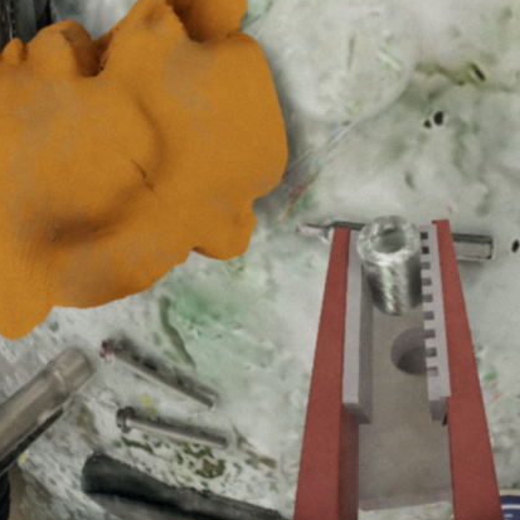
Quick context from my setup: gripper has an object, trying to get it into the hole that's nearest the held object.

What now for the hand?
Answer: Swing the object's back end 5° away from the camera, pivoting on its leading end. Shift the object 2.0 mm right and 2.0 mm away from the camera. Then guide it straight in.
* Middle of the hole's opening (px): (418,351)
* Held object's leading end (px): (399,295)
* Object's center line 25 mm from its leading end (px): (388,239)
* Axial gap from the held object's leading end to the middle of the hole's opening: 37.8 mm
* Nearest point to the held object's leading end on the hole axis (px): (406,287)
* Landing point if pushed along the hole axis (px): (413,358)
